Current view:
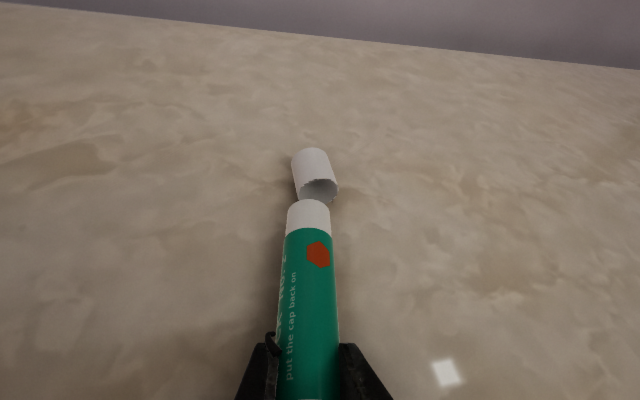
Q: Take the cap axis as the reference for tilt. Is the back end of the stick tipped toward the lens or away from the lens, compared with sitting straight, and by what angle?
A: Toward the lens, 8°
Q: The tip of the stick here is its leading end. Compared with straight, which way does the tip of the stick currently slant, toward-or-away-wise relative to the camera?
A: Away from the camera
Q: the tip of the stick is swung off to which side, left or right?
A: right
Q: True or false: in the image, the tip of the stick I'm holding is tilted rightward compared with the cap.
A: True
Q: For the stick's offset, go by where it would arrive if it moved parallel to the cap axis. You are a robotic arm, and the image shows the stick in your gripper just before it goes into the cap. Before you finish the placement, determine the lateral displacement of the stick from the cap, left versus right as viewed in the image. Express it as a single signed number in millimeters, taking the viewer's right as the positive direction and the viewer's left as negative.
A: -6 mm
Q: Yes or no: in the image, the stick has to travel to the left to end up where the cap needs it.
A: No
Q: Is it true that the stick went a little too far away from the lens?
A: No
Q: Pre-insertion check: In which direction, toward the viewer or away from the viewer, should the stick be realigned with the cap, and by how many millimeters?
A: Away from the viewer, 4 mm
